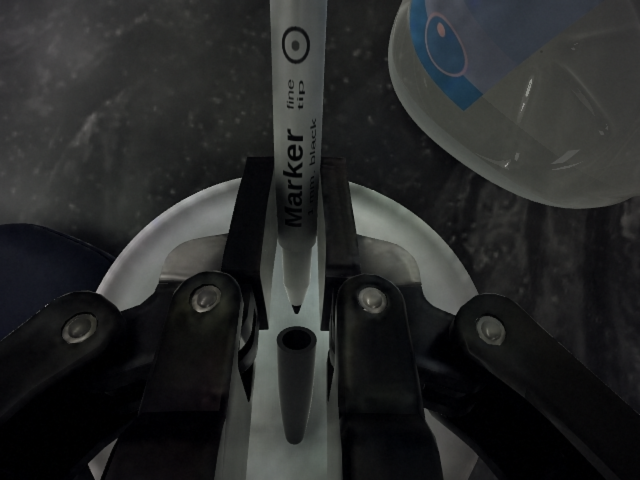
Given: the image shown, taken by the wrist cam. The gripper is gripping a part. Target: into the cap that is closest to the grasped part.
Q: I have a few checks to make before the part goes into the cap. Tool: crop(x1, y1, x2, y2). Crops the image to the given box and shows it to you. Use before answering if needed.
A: crop(210, 230, 350, 370)
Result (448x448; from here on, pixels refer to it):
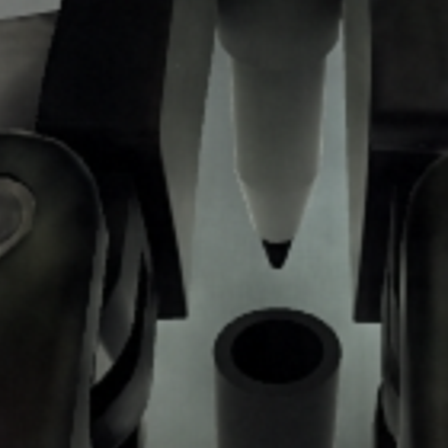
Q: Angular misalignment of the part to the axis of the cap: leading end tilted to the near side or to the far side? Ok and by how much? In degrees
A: 15° to the far side
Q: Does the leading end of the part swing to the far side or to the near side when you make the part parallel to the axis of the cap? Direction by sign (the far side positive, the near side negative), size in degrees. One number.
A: -15
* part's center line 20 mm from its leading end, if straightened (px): (280, 105)
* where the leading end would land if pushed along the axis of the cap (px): (276, 288)
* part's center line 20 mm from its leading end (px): (277, 140)
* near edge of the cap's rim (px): (276, 384)
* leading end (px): (276, 265)
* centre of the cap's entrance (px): (277, 350)
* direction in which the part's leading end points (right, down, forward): [-0.04, 0.72, 0.69]
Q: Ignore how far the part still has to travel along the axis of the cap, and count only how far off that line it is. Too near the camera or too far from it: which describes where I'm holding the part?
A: Too far from it.
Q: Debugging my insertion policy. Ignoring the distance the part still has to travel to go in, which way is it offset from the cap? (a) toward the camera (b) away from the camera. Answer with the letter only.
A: b
